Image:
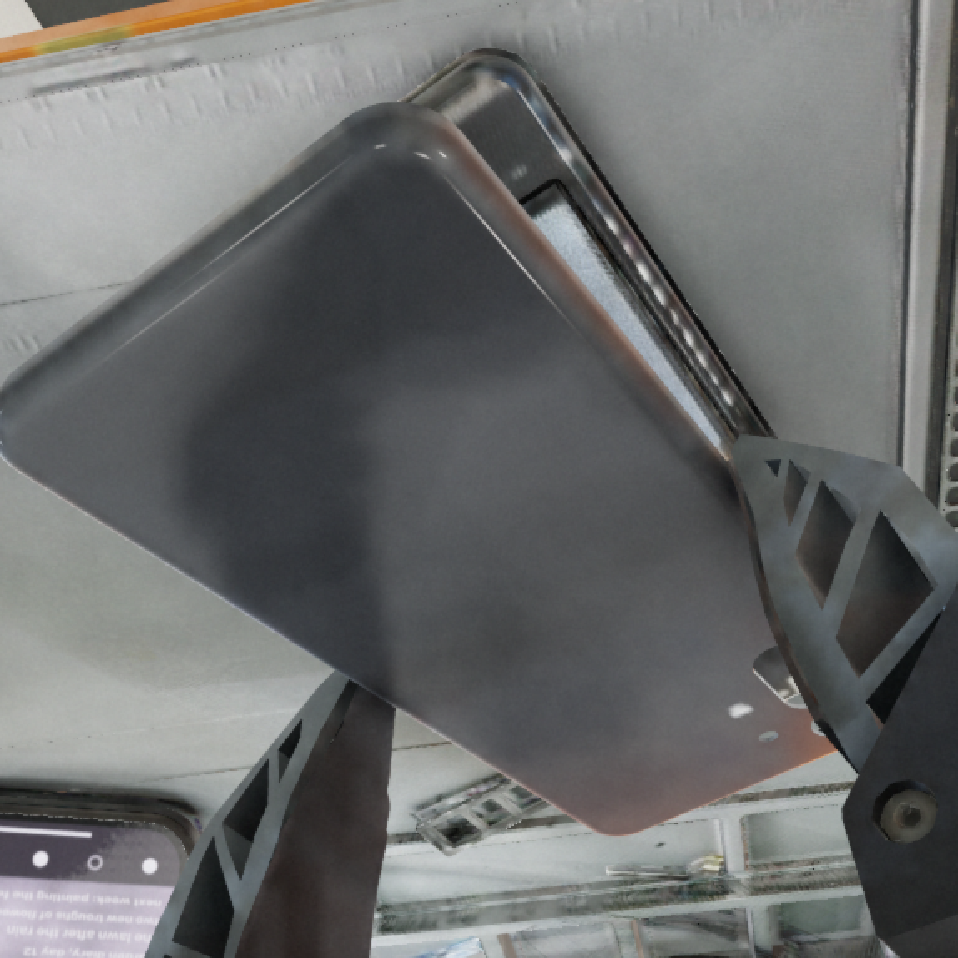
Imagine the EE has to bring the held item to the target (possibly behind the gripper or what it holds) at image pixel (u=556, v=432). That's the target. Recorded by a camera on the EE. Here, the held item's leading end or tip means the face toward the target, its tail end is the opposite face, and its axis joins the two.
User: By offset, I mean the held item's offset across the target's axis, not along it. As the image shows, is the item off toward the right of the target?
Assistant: No
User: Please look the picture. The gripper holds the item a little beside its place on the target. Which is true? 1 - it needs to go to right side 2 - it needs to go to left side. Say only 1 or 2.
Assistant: 1
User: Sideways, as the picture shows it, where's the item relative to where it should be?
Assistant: Too far left
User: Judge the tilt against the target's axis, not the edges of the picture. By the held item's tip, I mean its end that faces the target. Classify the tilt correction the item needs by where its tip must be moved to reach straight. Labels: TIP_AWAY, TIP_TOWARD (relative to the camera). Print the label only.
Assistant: TIP_AWAY
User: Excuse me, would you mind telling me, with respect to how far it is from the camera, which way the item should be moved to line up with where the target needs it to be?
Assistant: Nearer the camera
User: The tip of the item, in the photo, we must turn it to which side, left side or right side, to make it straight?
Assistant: right
